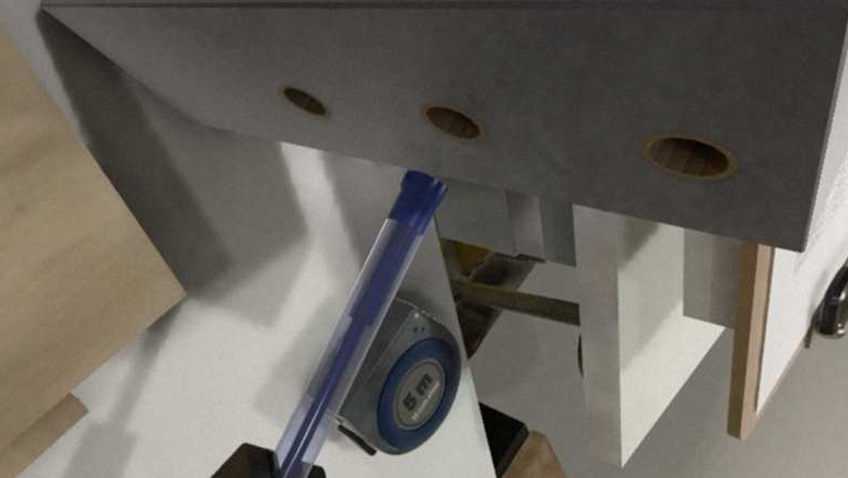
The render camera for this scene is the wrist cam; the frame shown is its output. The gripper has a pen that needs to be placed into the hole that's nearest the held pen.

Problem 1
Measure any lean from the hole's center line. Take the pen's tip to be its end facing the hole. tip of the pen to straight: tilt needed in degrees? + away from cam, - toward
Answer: +4°

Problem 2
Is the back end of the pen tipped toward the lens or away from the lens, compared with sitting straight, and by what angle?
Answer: Away from the lens, 4°

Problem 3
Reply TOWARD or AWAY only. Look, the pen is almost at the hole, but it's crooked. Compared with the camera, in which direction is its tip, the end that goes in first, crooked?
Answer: TOWARD

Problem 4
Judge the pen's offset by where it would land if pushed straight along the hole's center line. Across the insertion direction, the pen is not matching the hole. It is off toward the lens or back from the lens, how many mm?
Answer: Back from the lens, 4.7 mm.

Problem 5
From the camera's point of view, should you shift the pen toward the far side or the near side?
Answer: The near side

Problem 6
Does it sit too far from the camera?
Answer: Yes.
